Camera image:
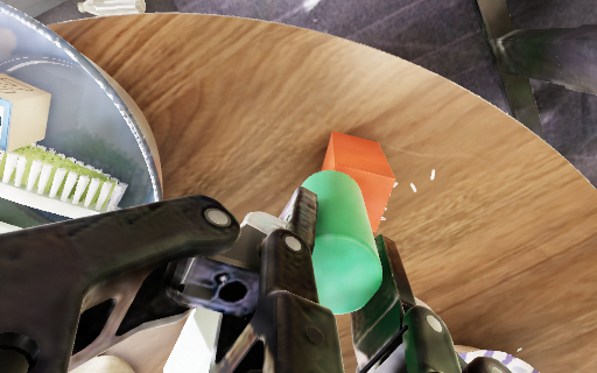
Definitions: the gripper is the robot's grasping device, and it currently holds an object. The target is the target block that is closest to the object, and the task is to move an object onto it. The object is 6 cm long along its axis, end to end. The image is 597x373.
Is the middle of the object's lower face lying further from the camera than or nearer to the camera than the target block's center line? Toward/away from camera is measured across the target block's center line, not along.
Nearer

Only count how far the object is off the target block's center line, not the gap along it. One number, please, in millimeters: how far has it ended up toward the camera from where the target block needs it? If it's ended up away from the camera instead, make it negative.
+3.3 mm
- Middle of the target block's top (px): (356, 199)
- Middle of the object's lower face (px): (329, 199)
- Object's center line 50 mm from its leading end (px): (331, 261)
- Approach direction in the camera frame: [0.07, -0.38, 0.92]
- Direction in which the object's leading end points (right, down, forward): [0.07, -0.37, 0.93]
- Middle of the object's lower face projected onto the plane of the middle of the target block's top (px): (329, 195)
